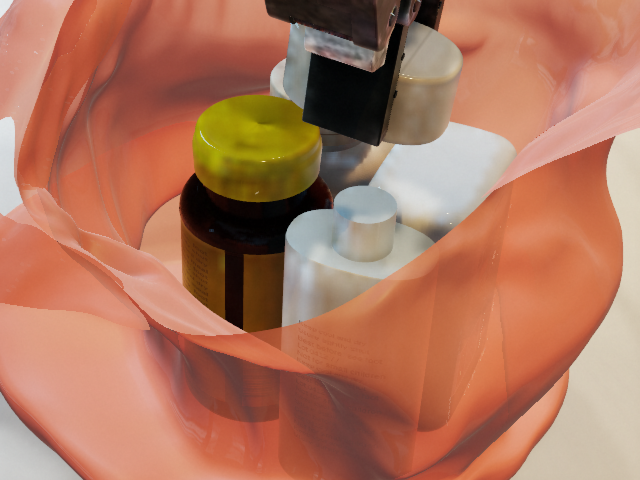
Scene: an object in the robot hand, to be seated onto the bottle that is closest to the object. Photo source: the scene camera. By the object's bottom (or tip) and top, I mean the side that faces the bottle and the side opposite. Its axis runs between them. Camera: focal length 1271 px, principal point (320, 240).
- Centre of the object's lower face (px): (365, 101)
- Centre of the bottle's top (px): (365, 204)
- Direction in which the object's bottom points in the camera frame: [-0.13, 0.72, 0.69]
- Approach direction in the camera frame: [-0.04, 0.79, 0.62]
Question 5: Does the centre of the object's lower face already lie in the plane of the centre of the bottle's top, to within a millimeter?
No
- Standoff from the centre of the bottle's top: 35.4 mm
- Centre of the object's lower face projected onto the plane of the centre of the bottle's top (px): (357, 208)
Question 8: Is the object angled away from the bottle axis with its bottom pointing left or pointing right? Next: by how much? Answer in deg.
5° left
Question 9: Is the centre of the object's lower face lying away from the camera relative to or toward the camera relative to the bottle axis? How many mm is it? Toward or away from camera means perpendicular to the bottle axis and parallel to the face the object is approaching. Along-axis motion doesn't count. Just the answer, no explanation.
2.4 mm toward
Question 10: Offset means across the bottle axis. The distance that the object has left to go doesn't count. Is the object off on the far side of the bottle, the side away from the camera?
No
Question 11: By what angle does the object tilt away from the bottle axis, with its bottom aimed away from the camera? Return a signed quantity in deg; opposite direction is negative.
5
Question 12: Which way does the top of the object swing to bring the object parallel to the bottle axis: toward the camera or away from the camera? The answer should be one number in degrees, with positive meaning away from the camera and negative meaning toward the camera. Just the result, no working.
5
